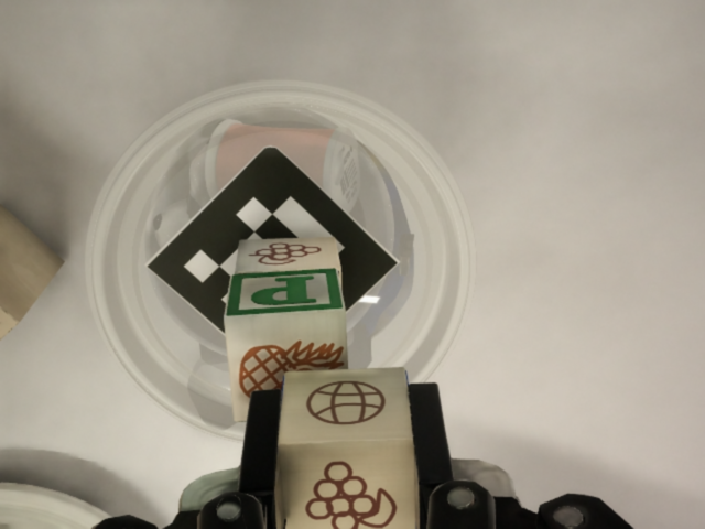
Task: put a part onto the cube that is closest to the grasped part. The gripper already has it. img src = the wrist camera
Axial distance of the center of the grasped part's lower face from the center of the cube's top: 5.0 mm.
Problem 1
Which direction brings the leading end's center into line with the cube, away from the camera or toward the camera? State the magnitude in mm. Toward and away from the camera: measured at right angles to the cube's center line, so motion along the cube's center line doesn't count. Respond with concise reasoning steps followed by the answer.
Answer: Leading end at (347, 419), cube at (288, 367)
Gap along the axis ≈ 5.0 mm
Pushed straight on, it lands at (345, 409)
Its miss has a component of 47.7 px away from the camera
Scale that way ≈ 3.57 px/mm
Offset = 47.7 / 3.57 = 13.4 mm
Final answer: Toward, 13.4 mm
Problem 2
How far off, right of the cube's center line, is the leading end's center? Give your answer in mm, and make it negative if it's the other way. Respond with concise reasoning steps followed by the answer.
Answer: Leading end at (347, 419), cube at (288, 367)
Gap along the axis ≈ 5.0 mm
Pushed straight on, it lands at (345, 409)
Its miss has a component of 53.1 px right
Scale that way ≈ 4.01 px/mm
Offset = 53.1 / 4.01 = 13.2 mm
Final answer: 13.2
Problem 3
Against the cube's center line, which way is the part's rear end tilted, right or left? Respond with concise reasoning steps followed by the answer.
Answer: Leading end at (347, 419)
20 mm back along its center line: (348, 470)
If it were straight, that would be at (353, 465)
The difference has a component of 5.8 px left
At about 4.45 px/mm, that's 5.8 / 4.45 = 1.3 mm
Its rear end leans asin(1.3 / 20) = 4° that way, so its leading end points right
Final answer: Left
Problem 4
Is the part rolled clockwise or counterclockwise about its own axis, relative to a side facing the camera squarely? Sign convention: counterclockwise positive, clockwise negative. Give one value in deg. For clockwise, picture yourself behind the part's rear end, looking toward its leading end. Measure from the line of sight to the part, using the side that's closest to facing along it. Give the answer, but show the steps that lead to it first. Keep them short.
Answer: Across its leading end, its midline runs from (287, 422) to (406, 417)
Square to the camera, that would run from (287, 421) to (406, 418)
So it's rolled about 1° counterclockwise
Final answer: 1
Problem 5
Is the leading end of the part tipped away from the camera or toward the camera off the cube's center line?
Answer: Toward
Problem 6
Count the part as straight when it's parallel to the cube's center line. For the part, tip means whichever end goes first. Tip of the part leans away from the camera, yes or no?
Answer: No
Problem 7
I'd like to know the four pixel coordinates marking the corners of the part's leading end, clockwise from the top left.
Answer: (283, 370), (406, 365), (407, 466), (291, 470)
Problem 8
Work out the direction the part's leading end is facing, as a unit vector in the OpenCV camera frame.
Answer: [-0.02, -0.40, 0.92]
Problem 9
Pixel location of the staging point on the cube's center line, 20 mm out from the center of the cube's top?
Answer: (289, 407)
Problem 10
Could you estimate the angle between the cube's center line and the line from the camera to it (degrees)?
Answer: 26°
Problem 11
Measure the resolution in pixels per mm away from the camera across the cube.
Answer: 3.7
